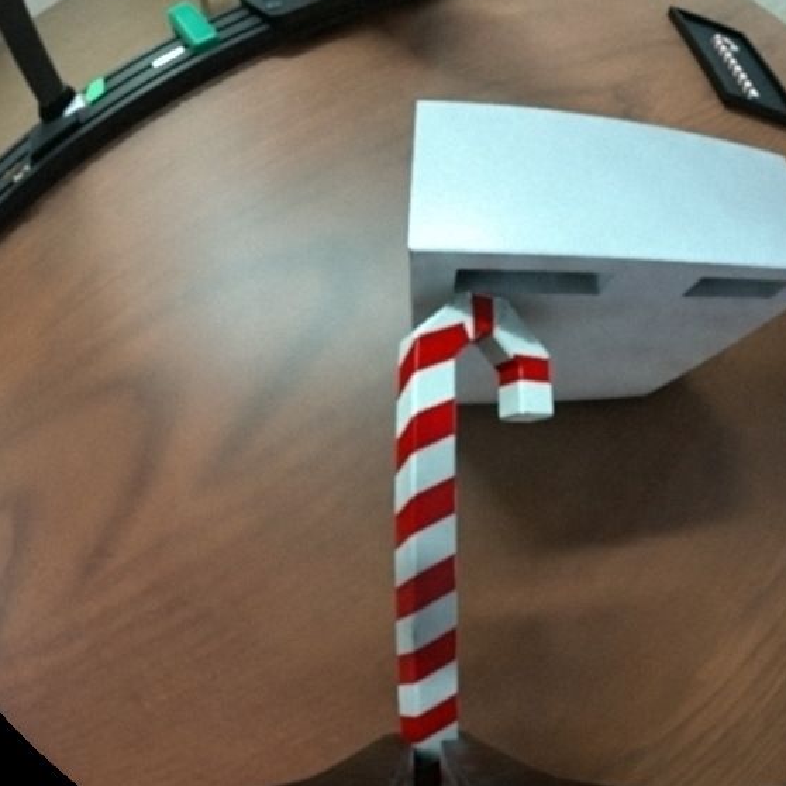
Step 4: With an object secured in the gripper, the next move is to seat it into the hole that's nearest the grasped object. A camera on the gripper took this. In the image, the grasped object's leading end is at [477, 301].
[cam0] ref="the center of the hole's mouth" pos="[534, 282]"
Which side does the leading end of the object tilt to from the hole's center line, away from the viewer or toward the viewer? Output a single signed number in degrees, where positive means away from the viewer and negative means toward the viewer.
-2
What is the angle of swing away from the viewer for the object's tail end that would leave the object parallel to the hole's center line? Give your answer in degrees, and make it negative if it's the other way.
-2
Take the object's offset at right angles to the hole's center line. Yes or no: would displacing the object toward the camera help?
Yes
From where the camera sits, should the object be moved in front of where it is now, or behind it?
in front
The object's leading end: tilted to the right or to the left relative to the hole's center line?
right
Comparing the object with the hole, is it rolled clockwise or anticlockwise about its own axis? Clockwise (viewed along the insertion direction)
clockwise
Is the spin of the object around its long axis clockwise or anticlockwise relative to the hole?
clockwise
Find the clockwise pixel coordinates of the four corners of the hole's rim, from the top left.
[456, 268], [616, 273], [599, 295], [452, 292]
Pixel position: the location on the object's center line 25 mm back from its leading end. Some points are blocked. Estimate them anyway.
[479, 453]
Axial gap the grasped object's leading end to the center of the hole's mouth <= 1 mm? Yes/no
yes
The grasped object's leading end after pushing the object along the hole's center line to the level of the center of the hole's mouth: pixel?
[477, 296]
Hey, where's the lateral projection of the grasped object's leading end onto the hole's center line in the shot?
[535, 287]
